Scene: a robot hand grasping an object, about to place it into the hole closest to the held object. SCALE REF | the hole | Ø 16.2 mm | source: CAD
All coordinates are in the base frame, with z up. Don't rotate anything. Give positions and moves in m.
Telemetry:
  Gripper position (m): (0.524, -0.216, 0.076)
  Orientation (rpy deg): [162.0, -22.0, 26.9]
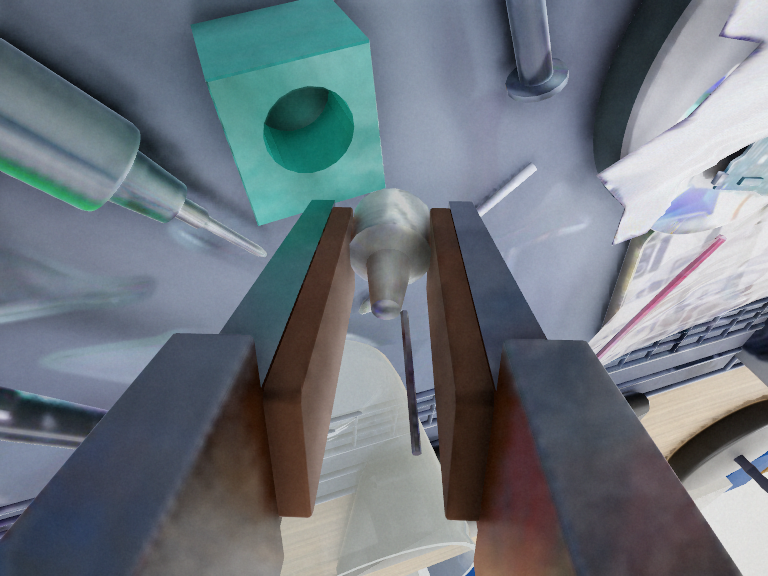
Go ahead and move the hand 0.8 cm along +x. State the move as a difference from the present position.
(0.008, 0.000, 0.000)
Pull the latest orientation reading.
[162.0, -22.0, 26.9]
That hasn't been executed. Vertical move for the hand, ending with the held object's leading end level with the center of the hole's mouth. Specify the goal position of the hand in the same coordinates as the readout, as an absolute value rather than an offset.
(0.524, -0.216, 0.057)
